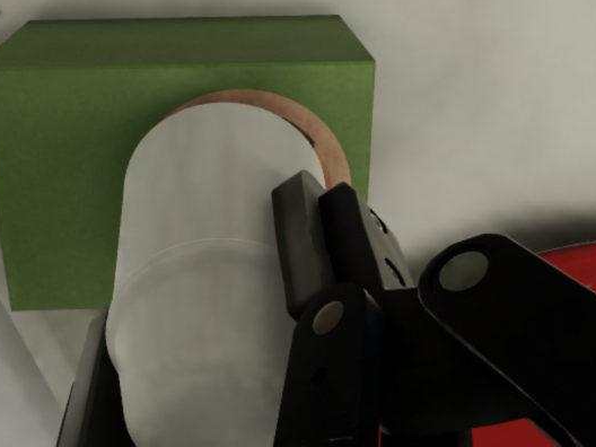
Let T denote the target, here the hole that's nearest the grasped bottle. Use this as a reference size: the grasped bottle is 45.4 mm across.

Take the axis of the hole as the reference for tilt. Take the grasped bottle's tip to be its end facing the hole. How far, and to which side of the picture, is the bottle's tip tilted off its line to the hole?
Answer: 2° to the right

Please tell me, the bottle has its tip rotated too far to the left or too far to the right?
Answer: Too far to the right.

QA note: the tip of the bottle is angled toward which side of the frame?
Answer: Right

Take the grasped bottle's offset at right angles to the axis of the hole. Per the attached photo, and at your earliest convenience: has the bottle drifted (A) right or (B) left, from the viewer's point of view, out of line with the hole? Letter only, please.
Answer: B

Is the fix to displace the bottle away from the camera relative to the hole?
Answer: Yes

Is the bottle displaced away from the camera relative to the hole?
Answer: No

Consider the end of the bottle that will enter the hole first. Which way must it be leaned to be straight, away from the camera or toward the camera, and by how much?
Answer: Away from the camera, 7°
